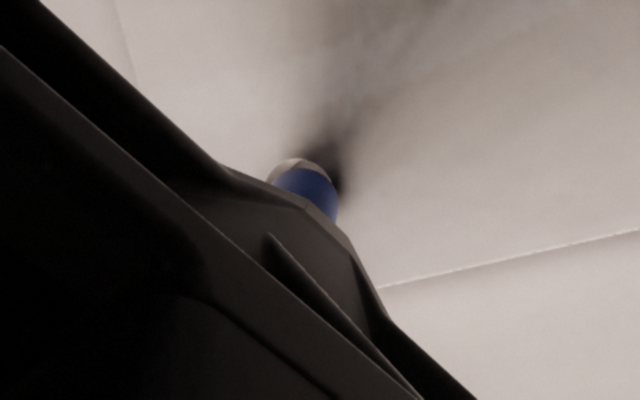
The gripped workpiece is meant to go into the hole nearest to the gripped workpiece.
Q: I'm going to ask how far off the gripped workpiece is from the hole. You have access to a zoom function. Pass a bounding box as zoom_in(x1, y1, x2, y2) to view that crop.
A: zoom_in(220, 100, 400, 280)
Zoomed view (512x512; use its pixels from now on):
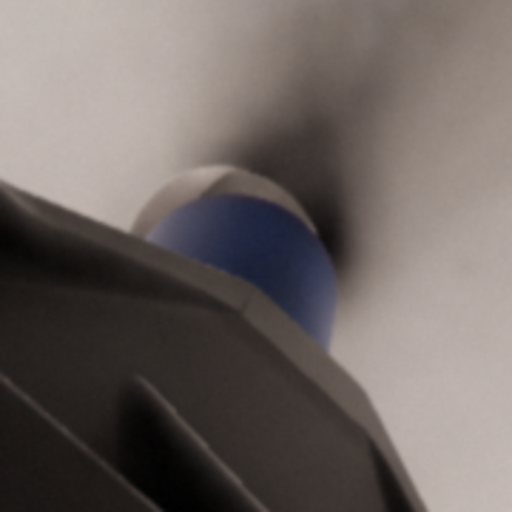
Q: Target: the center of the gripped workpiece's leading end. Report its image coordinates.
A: x=234, y=290
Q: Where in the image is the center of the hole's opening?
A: x=221, y=273
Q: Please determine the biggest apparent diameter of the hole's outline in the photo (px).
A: 212
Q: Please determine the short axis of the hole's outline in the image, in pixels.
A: 199
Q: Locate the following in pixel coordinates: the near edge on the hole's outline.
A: x=319, y=242
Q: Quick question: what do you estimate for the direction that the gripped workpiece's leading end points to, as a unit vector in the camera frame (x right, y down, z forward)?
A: [0.08, -0.36, 0.93]
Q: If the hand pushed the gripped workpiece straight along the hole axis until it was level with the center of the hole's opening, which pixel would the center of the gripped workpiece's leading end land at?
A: x=255, y=283
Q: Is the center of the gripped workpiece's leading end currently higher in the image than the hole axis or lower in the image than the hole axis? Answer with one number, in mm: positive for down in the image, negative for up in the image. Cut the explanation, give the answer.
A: +1.6
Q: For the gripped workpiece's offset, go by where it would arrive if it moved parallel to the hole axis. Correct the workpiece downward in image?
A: No
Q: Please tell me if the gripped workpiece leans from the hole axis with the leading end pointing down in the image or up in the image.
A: up
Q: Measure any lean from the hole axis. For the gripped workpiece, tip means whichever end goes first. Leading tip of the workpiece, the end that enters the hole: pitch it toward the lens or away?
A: Toward the lens
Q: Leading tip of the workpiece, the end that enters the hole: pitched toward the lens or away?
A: Away
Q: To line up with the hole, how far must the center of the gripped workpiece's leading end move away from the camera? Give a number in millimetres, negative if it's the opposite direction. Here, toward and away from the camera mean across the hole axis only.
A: +2.4
